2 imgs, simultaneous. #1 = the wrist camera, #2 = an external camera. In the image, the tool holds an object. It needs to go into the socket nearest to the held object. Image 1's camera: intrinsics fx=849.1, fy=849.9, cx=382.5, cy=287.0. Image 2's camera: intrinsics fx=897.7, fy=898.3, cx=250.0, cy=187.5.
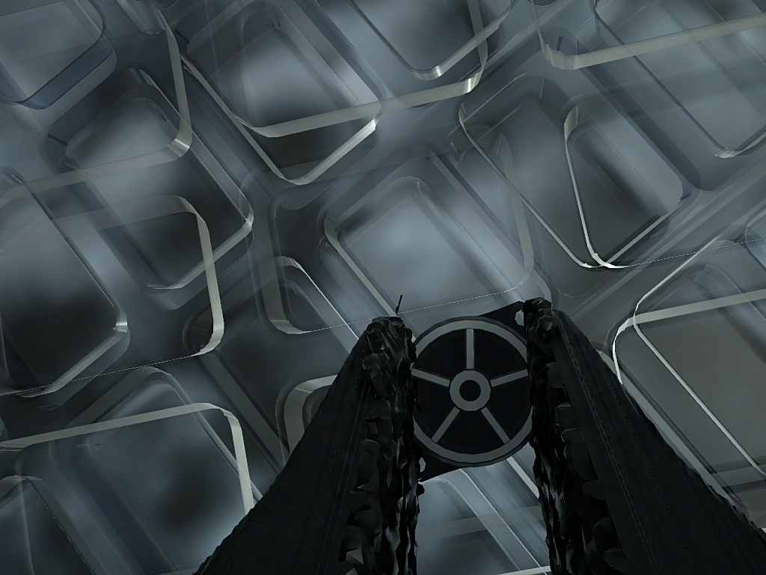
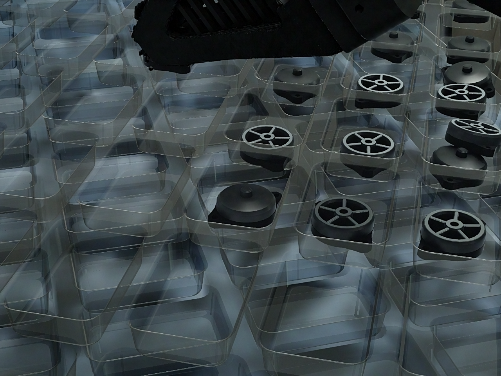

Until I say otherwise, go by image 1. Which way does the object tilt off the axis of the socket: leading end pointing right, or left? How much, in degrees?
0 degrees
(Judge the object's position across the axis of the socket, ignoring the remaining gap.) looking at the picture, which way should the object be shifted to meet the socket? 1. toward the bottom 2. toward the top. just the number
1
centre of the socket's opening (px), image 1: [429, 447]
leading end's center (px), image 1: [470, 391]
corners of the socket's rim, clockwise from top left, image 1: [274, 384], [552, 328], [594, 512], [306, 565]
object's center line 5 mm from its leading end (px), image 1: [470, 390]
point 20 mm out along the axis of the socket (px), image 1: [419, 457]
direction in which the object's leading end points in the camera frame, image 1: [0.12, 0.13, 0.98]
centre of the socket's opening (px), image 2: [182, 104]
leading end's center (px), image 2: [169, 60]
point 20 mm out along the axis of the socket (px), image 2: [181, 52]
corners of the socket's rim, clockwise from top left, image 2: [164, 77], [232, 84], [202, 135], [127, 126]
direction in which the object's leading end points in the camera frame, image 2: [-0.01, 0.86, 0.51]
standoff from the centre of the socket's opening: 13.3 mm
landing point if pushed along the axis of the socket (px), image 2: [170, 94]
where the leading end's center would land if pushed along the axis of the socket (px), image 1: [472, 391]
